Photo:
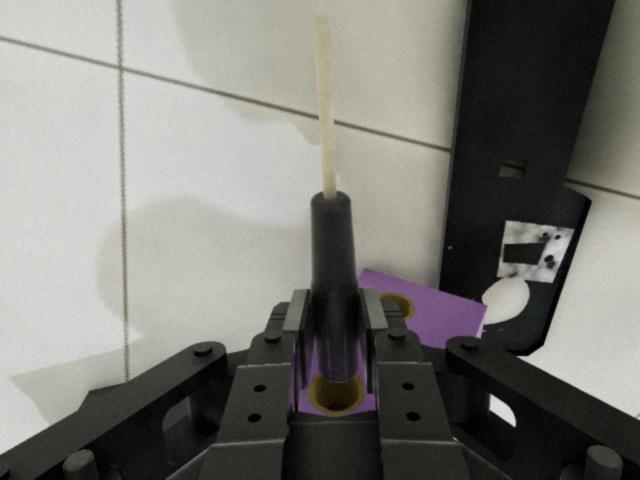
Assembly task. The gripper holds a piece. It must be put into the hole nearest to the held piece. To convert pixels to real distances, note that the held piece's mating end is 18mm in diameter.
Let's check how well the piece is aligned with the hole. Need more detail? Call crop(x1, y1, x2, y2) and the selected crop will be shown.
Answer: crop(260, 210, 500, 450)
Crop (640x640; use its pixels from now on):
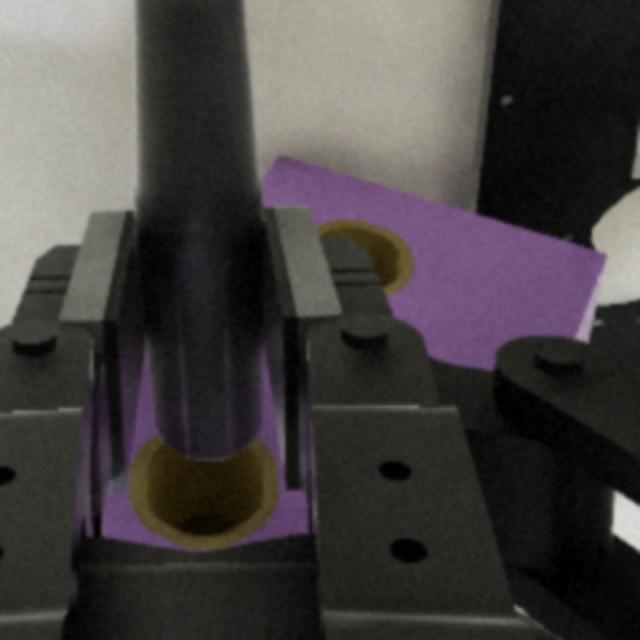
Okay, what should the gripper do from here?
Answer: Shift the piece 1 mm left. Then push it straight in.
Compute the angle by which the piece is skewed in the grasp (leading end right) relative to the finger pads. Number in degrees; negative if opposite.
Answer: 0
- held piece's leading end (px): (209, 425)
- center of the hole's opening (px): (204, 481)
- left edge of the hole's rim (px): (142, 483)
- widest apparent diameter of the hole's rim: 122 px
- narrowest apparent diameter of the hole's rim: 104 px
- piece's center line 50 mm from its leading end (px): (197, 176)
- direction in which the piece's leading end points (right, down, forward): [0.06, 0.85, 0.53]
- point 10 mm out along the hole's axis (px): (202, 441)
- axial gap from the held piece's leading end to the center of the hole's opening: 14 mm
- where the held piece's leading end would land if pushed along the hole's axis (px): (211, 481)
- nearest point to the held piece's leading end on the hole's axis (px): (201, 425)
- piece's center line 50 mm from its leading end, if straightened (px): (199, 177)
